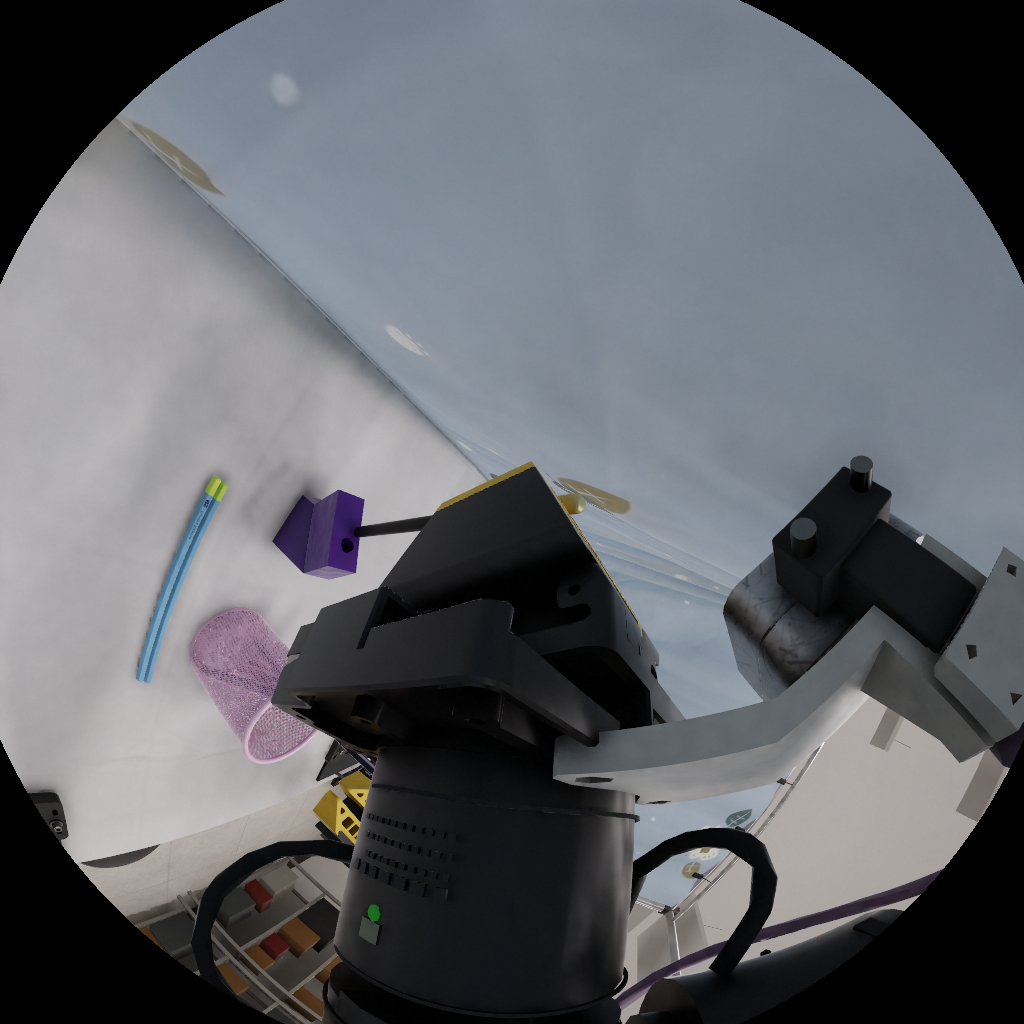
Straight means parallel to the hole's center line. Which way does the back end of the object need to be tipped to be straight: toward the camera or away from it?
The back end needs to be tipped away from the camera.
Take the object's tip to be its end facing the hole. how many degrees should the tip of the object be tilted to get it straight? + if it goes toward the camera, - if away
+10°
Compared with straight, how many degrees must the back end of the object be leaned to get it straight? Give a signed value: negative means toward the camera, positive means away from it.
+10°
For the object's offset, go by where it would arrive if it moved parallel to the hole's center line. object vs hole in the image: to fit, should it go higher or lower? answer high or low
low
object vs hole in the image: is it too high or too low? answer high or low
high
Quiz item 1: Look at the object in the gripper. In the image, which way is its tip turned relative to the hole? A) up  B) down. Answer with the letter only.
A
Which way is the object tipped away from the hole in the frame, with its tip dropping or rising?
rising
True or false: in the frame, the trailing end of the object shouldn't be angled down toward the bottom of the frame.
True
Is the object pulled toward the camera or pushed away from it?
pushed
